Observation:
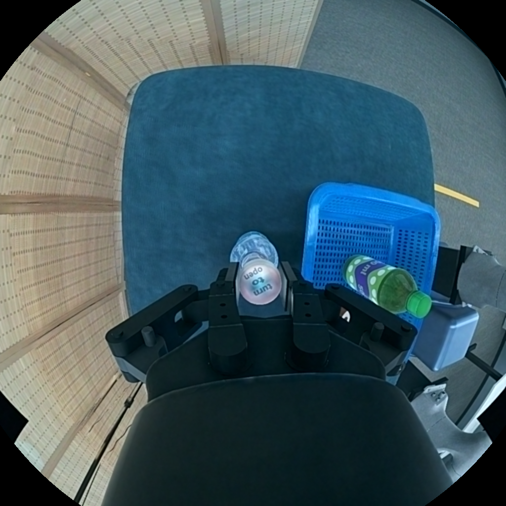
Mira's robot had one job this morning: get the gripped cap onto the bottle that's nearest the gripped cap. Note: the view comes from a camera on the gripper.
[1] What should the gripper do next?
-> Move the gripped cap 0.22 cm left and 0.75 cm down in the image. Then guide it straight on.
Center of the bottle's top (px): (254, 268)
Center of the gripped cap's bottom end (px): (259, 278)
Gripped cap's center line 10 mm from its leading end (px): (259, 282)
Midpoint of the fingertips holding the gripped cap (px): (259, 277)
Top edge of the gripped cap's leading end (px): (259, 258)
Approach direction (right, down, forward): [-0.01, -0.16, 0.99]
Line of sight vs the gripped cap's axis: 15°
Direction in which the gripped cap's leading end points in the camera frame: [-0.01, -0.13, 0.99]
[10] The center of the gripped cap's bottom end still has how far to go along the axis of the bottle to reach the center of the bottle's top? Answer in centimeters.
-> Unclear from nearly end-on: probably 5.30 to 7.60 cm. A side view would settle it.
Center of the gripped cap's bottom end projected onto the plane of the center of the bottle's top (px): (256, 261)
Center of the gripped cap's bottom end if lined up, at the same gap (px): (256, 288)
